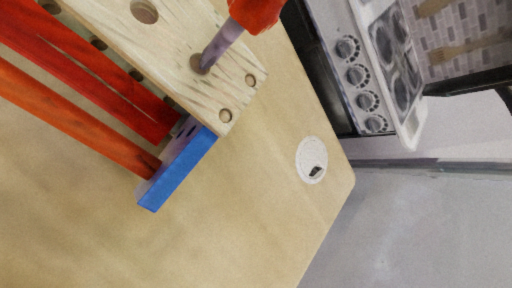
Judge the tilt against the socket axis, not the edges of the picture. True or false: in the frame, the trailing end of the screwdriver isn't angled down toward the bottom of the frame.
True

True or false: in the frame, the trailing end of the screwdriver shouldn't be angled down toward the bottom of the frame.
False

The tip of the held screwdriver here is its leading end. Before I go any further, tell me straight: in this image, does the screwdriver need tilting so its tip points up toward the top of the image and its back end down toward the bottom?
Yes

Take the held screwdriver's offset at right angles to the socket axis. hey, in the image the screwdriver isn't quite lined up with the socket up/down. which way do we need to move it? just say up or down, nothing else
up

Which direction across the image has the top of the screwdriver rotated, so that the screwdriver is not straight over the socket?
Right

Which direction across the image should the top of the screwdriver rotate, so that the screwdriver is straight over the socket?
Left
